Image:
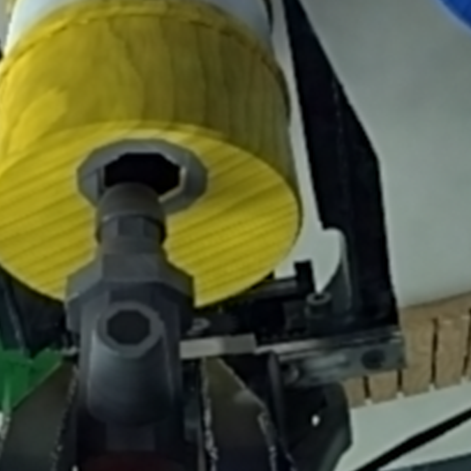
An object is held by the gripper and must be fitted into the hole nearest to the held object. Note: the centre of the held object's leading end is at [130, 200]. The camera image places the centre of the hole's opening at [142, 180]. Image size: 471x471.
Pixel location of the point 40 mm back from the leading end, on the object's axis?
[130, 409]
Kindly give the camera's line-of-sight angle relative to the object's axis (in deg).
48°
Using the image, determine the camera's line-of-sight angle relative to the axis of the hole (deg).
51°
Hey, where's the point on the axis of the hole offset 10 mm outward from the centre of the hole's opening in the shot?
[142, 228]
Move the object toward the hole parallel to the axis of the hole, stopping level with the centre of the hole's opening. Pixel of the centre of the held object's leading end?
[130, 192]
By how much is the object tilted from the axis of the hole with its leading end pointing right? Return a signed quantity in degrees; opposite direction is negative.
0
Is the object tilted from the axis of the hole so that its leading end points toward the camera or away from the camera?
Away
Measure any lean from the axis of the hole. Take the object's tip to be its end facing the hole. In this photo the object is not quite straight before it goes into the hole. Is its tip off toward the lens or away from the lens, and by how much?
Away from the lens, 5°
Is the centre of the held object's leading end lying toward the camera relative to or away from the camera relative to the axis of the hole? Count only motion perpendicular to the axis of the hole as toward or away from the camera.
Away
